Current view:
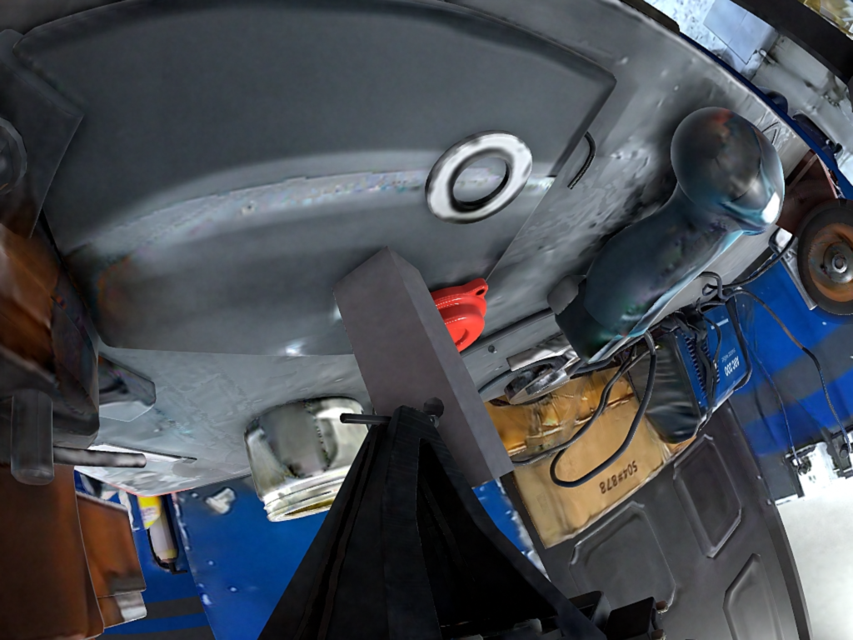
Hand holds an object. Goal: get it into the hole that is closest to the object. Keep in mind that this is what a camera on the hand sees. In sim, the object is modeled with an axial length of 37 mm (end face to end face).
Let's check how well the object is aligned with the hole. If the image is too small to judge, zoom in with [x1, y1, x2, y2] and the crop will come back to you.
[350, 350, 470, 470]
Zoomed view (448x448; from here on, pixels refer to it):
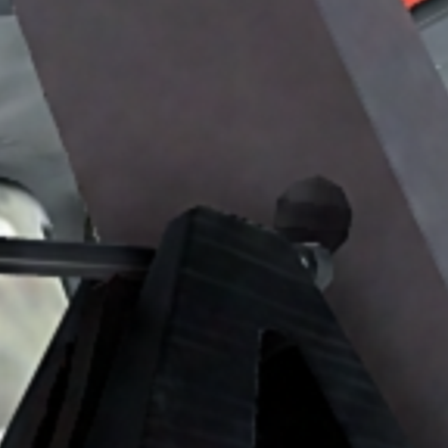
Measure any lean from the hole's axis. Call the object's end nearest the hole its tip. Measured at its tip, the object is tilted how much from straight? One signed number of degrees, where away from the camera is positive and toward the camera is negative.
-12.1°
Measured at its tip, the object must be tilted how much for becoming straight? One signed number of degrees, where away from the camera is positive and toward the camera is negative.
+12.1°
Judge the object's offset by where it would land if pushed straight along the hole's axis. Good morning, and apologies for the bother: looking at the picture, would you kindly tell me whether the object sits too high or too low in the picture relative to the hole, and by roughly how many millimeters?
Too low, by 4.2 mm
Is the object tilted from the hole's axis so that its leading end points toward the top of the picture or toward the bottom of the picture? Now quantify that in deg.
up, 0.8 degrees
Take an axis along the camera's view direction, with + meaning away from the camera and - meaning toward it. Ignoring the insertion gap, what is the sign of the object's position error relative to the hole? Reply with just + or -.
-
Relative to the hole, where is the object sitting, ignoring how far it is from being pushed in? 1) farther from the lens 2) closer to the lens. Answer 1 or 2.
2
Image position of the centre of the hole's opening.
[312, 218]
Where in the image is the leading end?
[316, 268]
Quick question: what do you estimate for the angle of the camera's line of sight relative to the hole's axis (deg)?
25.3 degrees
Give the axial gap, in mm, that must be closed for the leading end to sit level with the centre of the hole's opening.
2.4 mm
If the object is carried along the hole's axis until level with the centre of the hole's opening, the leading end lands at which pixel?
[328, 268]
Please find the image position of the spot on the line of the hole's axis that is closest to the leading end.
[300, 217]
